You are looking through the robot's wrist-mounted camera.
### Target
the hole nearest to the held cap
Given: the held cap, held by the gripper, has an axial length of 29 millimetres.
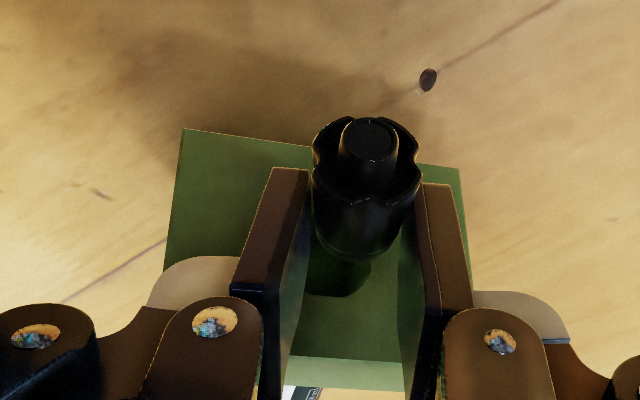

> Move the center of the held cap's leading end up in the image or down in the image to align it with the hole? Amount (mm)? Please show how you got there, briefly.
Leading end at (355, 227), hole at (326, 251)
Gap along the axis ≈ 13.6 mm
Pushed straight in, it lands at (336, 253)
Its miss has a component of 0.9 px down in the image
Scale that way ≈ 4.32 px/mm
Offset = 0.9 / 4.32 = 0.2 mm
So: up, 0.2 mm
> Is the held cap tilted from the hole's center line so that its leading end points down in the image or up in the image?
down
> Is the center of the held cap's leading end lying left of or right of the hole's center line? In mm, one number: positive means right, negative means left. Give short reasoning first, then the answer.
Leading end at (355, 227), hole at (326, 251)
Gap along the axis ≈ 13.6 mm
Pushed straight in, it lands at (336, 253)
Its miss has a component of 9.7 px right
Scale that way ≈ 4.53 px/mm
Offset = 9.7 / 4.53 = 2.1 mm
So: 2.1
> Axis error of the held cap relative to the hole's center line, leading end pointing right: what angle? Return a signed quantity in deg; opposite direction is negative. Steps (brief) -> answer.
Leading end at (355, 227)
20 mm back along its center line: (364, 169)
If it were straight, that would be at (391, 177)
The difference has a component of 25.4 px left
At about 5.73 px/mm, that's 25.4 / 5.73 = 4.4 mm
Its back end leans asin(4.4 / 20) = 13° that way, so its leading end points right
So: 13
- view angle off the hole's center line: 27 deg
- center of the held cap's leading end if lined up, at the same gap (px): (344, 225)
